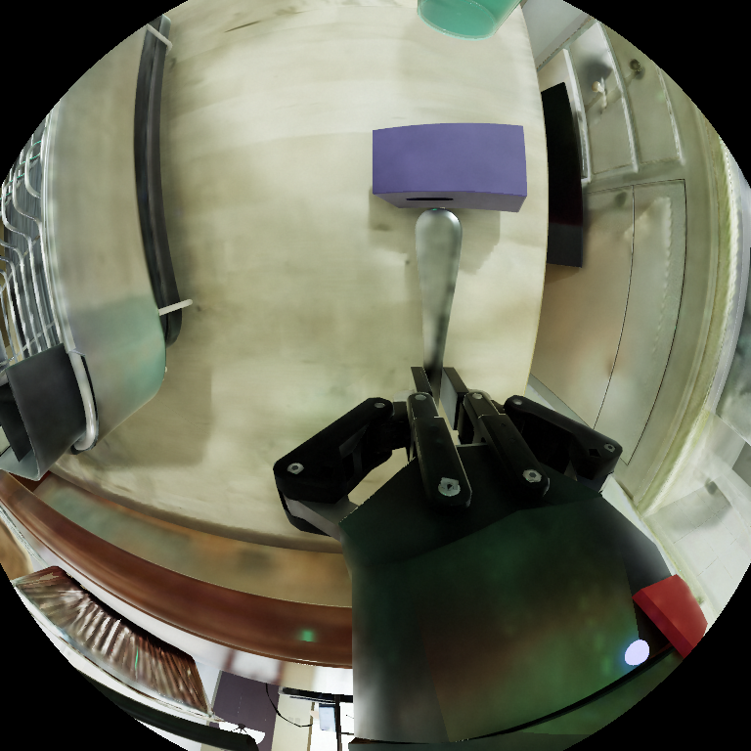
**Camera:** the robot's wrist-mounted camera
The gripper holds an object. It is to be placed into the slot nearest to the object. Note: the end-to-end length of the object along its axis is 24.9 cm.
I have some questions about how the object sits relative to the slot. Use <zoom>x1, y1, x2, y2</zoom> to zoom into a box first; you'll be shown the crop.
<zoom>350, 150, 570, 370</zoom>
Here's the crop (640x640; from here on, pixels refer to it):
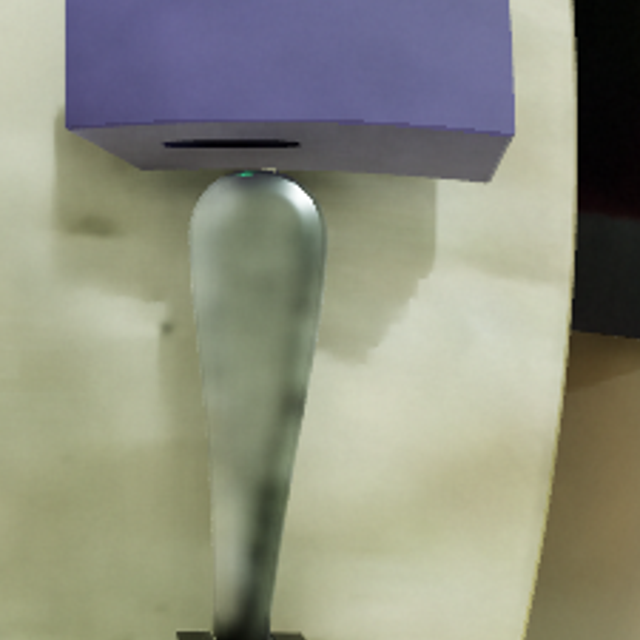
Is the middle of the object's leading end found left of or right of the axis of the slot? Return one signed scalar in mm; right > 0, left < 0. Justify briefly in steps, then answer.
Leading end at (258, 170), slot at (230, 143)
Gap along the axis ≈ 5.7 mm
Pushed straight in, it lands at (258, 140)
Its miss has a component of 28.0 px right
Scale that way ≈ 5.57 px/mm
Offset = 28.0 / 5.57 = 5.0 mm
Final answer: 5.0
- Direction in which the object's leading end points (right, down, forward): [-0.01, -0.91, -0.41]
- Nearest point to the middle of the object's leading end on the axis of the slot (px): (230, 173)
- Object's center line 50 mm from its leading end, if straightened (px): (251, 440)
